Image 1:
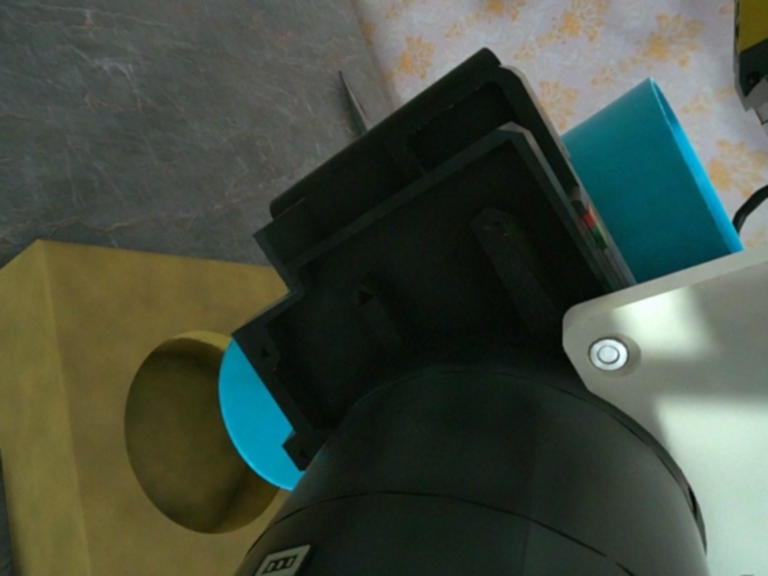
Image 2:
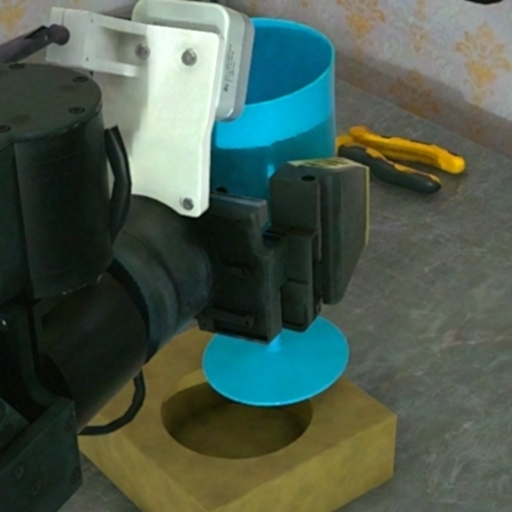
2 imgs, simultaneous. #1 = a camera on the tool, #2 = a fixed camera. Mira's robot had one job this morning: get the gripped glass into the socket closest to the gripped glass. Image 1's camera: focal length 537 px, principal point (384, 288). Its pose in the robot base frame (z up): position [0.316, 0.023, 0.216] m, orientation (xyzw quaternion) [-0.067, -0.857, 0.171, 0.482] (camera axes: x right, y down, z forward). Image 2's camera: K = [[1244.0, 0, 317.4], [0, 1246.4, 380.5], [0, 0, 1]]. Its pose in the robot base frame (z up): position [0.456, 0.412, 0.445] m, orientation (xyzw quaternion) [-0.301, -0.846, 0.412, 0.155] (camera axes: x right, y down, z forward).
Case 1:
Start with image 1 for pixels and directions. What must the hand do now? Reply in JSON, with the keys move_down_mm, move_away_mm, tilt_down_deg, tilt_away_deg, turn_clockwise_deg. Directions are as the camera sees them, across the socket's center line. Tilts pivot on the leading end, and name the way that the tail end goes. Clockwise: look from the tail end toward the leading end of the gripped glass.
{"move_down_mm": 0.3, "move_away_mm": -27.8, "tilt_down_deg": 1, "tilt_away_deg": 6, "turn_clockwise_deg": 0}
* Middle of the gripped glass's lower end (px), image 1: (296, 396)
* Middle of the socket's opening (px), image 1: (218, 425)
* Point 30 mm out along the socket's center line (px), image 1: (272, 406)
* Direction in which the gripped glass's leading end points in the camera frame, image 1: [-0.74, 0.37, 0.56]
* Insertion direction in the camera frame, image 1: [-0.80, 0.36, 0.48]
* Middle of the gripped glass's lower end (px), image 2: (275, 356)
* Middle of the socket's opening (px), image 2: (237, 408)
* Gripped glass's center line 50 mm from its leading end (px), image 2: (266, 278)
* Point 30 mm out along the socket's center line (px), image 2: (235, 361)
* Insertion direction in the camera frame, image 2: [-0.01, 0.79, 0.61]
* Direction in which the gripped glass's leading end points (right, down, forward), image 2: [0.07, 0.75, 0.65]
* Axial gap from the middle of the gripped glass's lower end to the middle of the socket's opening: 18.2 mm
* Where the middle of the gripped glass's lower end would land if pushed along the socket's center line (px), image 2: (275, 384)
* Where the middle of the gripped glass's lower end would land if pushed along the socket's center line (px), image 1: (266, 407)
